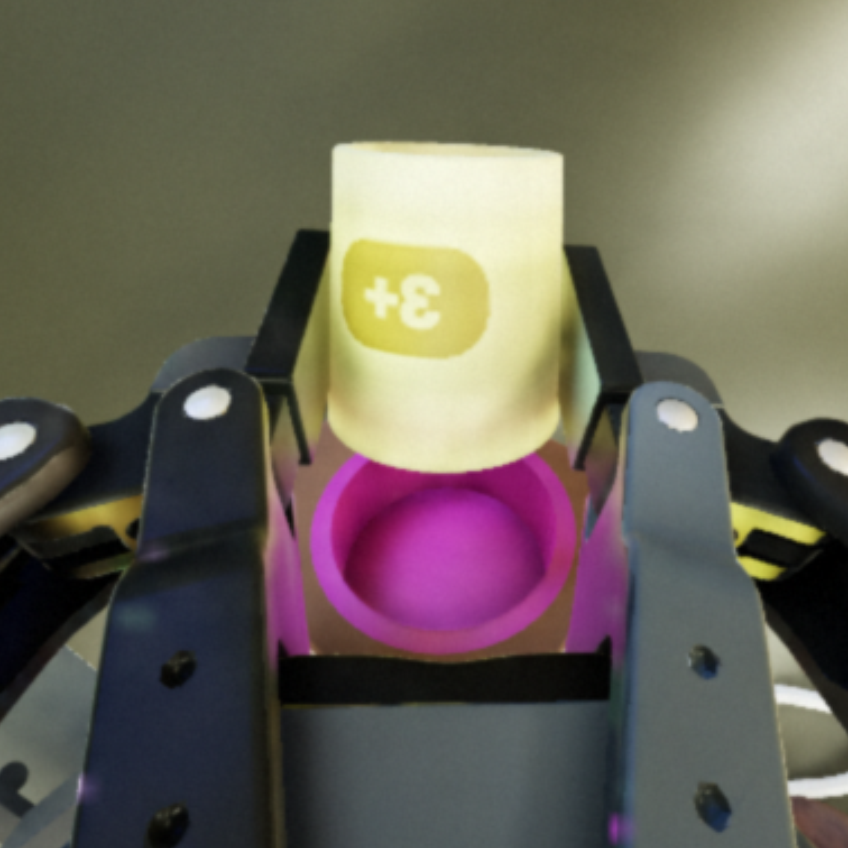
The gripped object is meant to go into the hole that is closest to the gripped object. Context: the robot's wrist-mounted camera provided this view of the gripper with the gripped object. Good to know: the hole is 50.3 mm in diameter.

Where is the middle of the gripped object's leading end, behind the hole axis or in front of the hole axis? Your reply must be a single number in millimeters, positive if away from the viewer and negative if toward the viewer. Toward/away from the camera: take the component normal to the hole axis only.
7.5
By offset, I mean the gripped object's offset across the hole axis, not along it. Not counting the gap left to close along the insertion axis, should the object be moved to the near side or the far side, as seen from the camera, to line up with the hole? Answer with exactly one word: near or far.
near
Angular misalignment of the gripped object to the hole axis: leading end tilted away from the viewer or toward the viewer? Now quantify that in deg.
Toward, 13 degrees
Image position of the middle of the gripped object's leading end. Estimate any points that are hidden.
[445, 402]
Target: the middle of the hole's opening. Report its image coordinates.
[445, 515]
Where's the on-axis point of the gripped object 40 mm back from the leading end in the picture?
[448, 203]
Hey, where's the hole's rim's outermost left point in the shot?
[332, 518]
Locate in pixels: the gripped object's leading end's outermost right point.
[557, 402]
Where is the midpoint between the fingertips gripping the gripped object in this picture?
[448, 274]
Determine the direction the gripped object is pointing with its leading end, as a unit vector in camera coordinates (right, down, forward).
[-0.04, 0.92, 0.40]
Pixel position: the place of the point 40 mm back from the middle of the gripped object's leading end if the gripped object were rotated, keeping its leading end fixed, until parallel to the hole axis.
[444, 218]
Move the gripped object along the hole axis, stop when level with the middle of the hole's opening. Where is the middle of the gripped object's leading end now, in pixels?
[445, 488]
